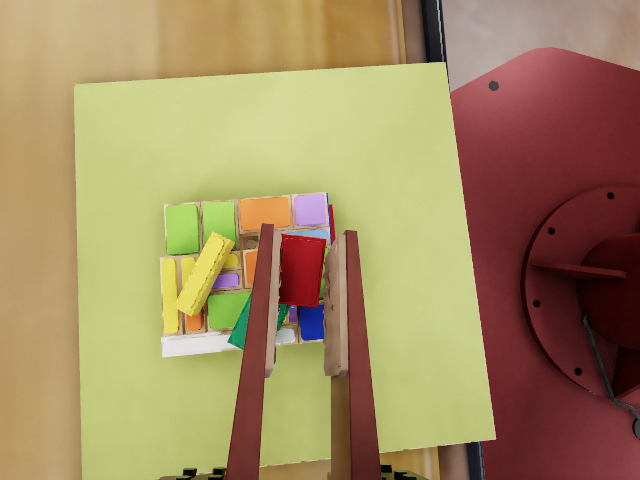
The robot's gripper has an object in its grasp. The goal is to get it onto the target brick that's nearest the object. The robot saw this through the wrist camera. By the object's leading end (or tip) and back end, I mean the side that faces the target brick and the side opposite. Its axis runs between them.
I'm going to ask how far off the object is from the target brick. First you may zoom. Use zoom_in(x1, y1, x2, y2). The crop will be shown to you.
zoom_in(160, 80, 470, 390)
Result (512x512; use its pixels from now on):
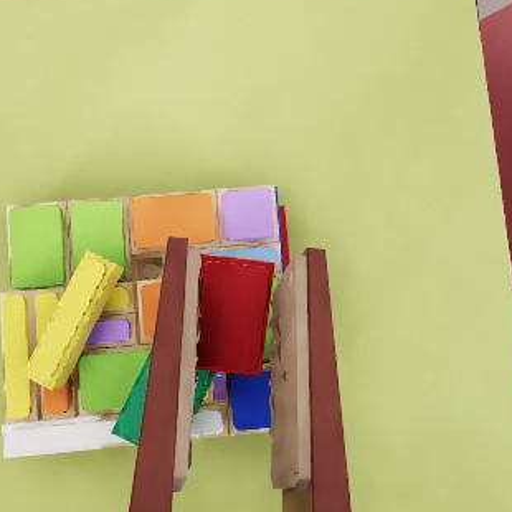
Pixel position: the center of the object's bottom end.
(226,309)
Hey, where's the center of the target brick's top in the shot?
(172,383)
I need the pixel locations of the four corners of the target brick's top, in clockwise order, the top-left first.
(173,311), (228,336), (170,458), (114,432)
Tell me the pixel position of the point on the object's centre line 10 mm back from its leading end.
(230,315)
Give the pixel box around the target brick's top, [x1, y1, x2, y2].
[114, 311, 228, 458]
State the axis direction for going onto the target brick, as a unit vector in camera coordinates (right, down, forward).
[-0.04, 0.11, 0.99]
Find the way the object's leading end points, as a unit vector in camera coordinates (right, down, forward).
[-0.14, -0.06, 0.99]
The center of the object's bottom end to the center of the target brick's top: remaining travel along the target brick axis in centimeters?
Can't tell exactly when looking along the axis: probably 0.00 to 1.20 cm. A look from the side would settle it.
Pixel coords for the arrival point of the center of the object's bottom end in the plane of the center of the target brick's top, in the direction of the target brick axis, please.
(227,310)
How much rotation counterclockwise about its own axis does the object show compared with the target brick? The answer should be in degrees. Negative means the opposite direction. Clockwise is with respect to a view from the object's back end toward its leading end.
19
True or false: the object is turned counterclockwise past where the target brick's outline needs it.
True
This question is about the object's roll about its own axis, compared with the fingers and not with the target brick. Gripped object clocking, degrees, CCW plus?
-2°
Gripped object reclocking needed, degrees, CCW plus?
+2°
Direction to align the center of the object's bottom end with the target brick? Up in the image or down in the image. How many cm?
down, 1.66 cm
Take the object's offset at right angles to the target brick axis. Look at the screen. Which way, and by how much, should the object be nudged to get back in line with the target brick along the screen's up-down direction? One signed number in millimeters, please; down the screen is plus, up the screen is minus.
+16.6 mm
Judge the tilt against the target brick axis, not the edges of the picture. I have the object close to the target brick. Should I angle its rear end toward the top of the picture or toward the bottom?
Top
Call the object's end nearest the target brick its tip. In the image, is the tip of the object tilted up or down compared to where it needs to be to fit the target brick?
up
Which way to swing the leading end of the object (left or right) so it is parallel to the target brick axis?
right
